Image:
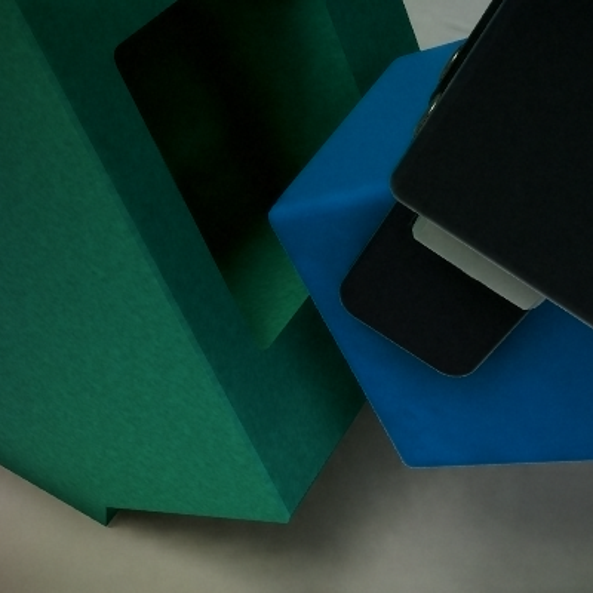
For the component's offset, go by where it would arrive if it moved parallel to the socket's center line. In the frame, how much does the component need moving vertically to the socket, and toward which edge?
23 mm, toward the top edge

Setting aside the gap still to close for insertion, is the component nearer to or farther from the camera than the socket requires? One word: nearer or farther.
farther

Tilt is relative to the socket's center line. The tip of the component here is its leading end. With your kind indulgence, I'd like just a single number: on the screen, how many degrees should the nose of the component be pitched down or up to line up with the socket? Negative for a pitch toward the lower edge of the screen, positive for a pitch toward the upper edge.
+5°

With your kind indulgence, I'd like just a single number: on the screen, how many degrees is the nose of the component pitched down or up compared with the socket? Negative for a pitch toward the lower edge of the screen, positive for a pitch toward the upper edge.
-5°
